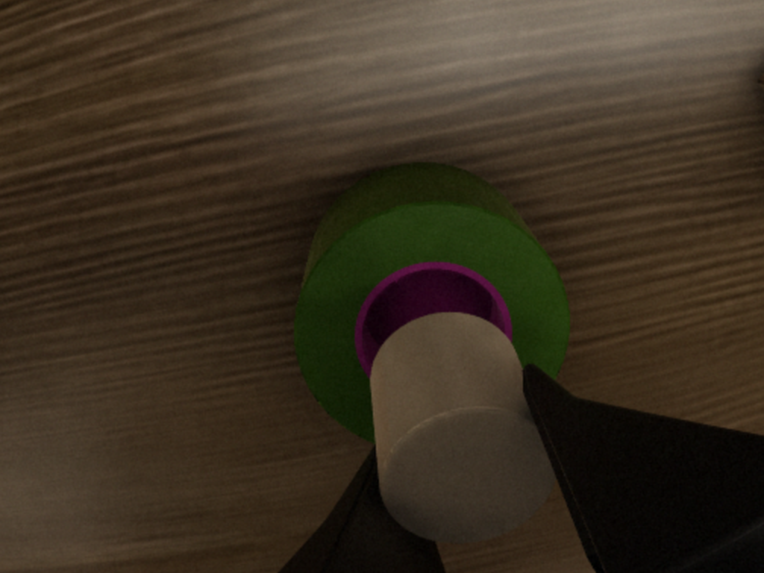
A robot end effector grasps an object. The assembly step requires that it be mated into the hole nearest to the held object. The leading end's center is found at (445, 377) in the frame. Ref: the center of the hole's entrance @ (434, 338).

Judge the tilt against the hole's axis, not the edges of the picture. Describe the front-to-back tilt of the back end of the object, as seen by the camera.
Leaning away from the camera

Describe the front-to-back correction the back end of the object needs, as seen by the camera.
Leaning toward the camera

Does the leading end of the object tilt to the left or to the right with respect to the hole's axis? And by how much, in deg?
0.9° left

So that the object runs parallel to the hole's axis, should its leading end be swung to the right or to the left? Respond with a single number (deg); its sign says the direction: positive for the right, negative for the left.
0.9
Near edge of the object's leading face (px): (432, 312)
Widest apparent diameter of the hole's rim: 143 px
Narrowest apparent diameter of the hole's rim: 132 px
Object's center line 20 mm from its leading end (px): (460, 442)
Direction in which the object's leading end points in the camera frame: [-0.08, -0.40, 0.91]
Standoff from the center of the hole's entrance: 17 mm
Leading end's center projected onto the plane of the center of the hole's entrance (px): (437, 339)
